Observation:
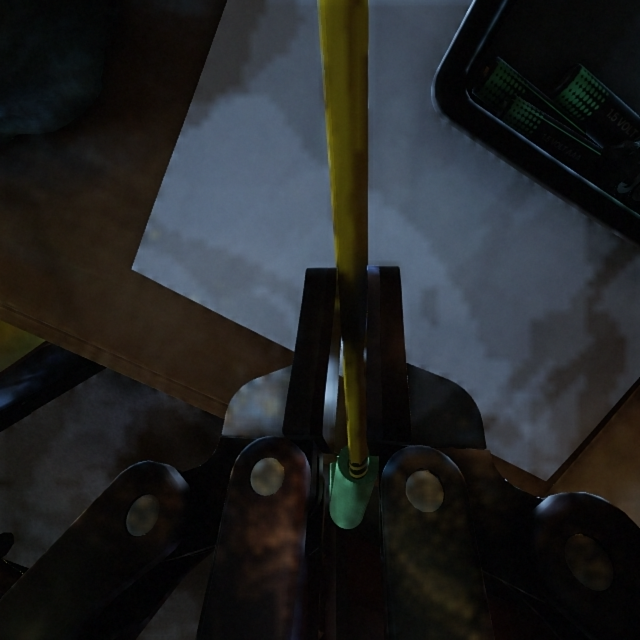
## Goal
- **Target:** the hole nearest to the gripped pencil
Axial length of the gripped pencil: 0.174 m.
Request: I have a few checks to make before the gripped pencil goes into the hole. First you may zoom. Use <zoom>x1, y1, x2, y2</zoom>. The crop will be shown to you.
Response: <zoom>310, 430, 410, 530</zoom>
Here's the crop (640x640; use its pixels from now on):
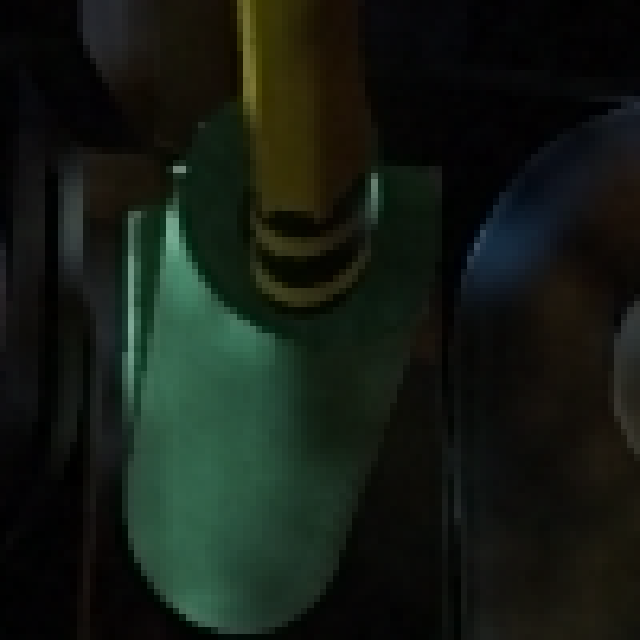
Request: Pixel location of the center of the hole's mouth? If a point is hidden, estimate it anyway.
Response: x=309, y=208
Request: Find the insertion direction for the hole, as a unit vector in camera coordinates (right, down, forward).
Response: [-0.05, 0.77, 0.63]
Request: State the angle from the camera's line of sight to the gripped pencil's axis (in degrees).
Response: 25.3
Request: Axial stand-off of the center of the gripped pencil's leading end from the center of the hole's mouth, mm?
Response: 2.1 mm
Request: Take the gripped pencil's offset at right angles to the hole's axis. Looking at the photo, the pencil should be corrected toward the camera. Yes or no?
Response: No
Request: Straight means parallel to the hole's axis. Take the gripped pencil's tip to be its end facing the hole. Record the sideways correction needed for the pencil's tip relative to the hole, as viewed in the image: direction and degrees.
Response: Left, 7.7°
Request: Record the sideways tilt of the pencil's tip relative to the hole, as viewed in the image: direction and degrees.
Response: Right, 7.7°
